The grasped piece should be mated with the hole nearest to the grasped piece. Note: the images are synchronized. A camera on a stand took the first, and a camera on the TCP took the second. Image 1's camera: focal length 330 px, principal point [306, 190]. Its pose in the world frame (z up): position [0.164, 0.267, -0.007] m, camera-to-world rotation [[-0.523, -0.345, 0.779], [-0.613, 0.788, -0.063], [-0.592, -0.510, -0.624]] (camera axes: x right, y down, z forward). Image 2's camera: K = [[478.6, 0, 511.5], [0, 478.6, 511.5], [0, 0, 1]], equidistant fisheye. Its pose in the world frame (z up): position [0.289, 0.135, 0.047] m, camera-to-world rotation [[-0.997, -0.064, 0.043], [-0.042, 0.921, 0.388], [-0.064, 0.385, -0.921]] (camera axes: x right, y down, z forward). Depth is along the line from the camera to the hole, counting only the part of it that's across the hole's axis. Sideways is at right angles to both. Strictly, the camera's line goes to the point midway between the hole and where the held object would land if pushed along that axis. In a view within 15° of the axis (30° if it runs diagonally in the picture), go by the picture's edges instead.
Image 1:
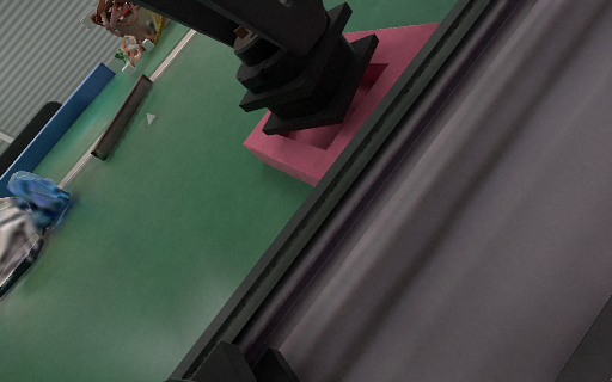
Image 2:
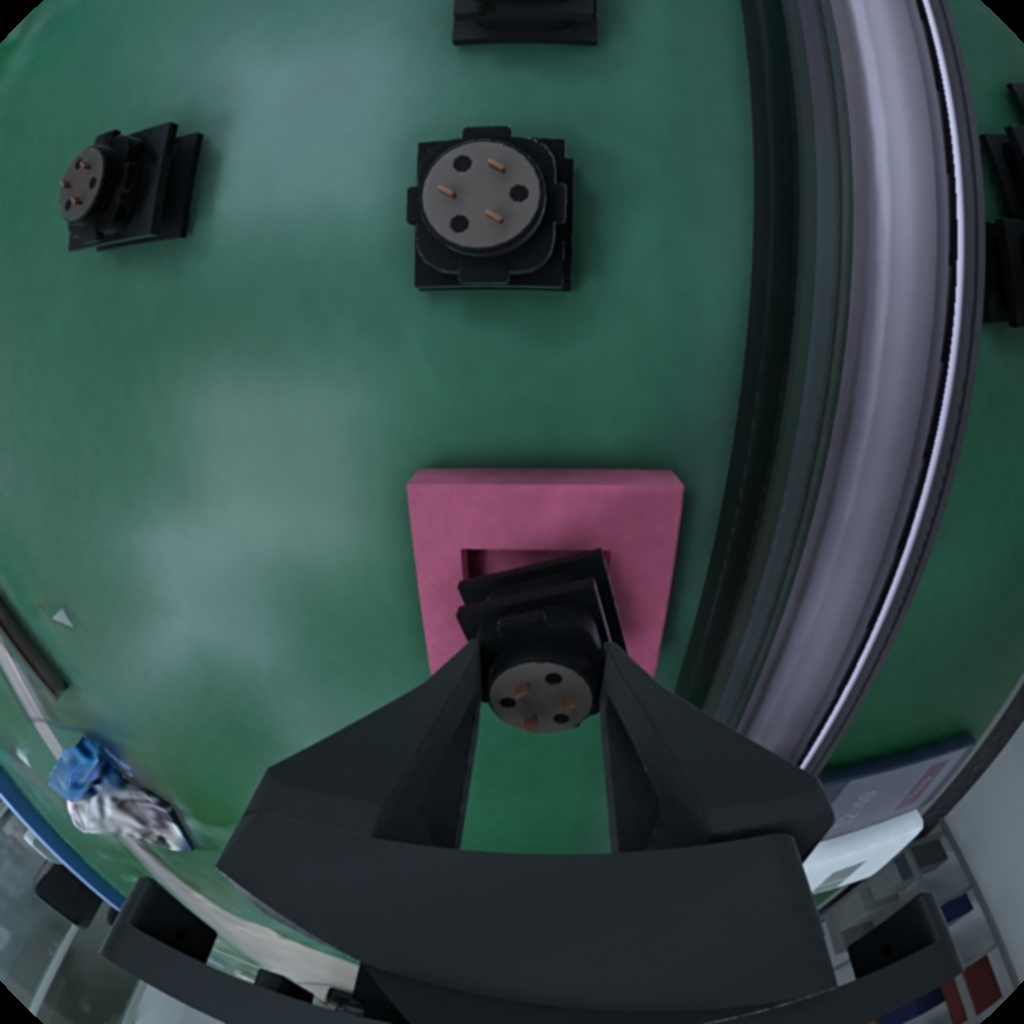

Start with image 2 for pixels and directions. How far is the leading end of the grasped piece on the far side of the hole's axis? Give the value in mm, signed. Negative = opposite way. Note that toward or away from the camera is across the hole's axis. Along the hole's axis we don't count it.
-0.1
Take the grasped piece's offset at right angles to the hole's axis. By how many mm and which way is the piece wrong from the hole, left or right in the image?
3.8 mm right
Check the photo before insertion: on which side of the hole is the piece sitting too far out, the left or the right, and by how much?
The right, 3.8 mm
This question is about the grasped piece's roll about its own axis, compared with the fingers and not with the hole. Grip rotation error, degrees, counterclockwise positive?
+18°
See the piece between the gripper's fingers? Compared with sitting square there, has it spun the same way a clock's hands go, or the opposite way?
It has spun the opposite way to a clock's hands, by 18°.
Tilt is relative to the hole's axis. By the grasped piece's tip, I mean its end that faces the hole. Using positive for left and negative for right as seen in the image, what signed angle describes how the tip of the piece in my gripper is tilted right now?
-2°
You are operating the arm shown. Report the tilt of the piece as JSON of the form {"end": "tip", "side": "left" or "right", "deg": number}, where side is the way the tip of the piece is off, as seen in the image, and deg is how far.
{"end": "tip", "side": "right", "deg": 2}
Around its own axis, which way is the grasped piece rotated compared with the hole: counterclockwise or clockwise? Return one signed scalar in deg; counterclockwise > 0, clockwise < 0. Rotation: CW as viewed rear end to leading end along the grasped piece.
+17
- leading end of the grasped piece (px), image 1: [319, 91]
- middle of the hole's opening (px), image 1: [322, 101]
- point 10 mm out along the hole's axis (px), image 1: [309, 84]
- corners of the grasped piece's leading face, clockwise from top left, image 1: [303, 68], [380, 40], [342, 123], [267, 136]
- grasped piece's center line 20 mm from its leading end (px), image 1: [288, 55]
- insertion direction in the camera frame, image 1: [0.59, 0.51, 0.62]
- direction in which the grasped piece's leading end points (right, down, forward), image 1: [0.62, 0.51, 0.59]
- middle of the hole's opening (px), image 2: [535, 608]
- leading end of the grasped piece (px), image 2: [547, 619]
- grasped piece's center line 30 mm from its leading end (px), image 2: [542, 685]
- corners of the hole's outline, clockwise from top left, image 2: [460, 548], [611, 550], [600, 659], [469, 657]
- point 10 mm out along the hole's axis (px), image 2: [534, 626]
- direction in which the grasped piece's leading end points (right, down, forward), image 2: [0.10, -0.39, 0.91]
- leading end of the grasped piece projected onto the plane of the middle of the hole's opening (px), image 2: [547, 608]
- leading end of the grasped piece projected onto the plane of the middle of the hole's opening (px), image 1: [327, 101]
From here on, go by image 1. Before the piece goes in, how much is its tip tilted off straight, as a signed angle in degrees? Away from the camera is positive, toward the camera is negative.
-2°
